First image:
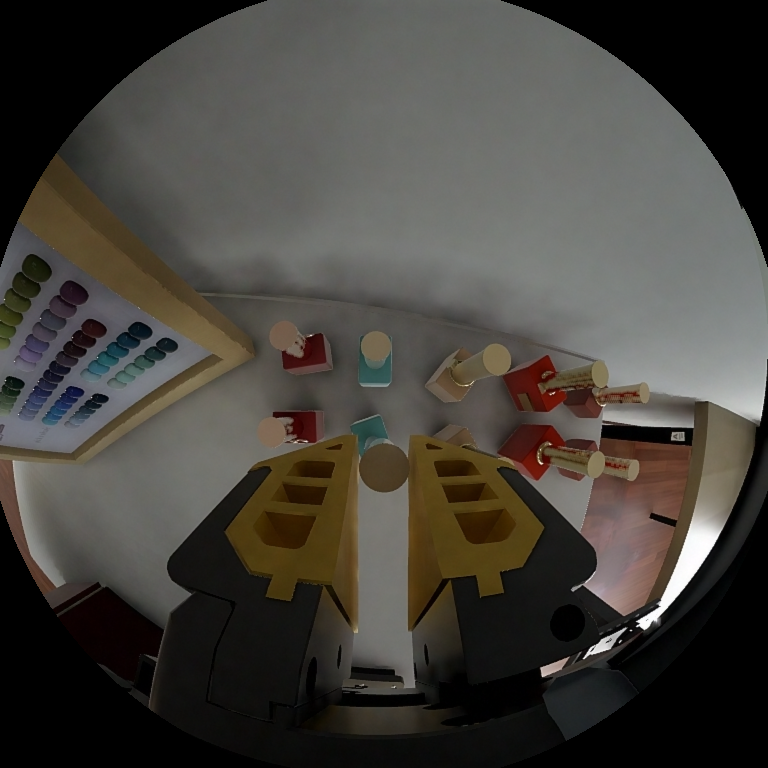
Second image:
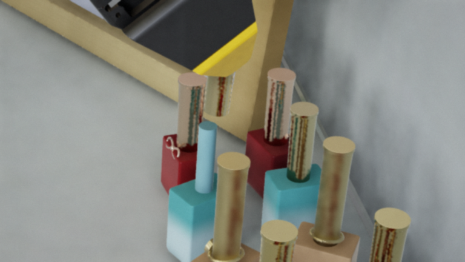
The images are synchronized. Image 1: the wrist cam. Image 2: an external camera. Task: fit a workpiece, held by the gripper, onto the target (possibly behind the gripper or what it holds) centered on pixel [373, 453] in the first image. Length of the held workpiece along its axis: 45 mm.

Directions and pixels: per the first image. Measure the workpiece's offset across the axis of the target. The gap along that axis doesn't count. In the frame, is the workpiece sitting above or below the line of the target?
Above
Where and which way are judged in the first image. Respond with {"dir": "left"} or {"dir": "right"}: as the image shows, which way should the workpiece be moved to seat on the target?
{"dir": "left"}
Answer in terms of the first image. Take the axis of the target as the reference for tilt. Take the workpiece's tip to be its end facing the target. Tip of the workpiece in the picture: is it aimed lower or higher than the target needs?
lower
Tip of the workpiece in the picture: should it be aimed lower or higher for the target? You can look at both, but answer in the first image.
higher
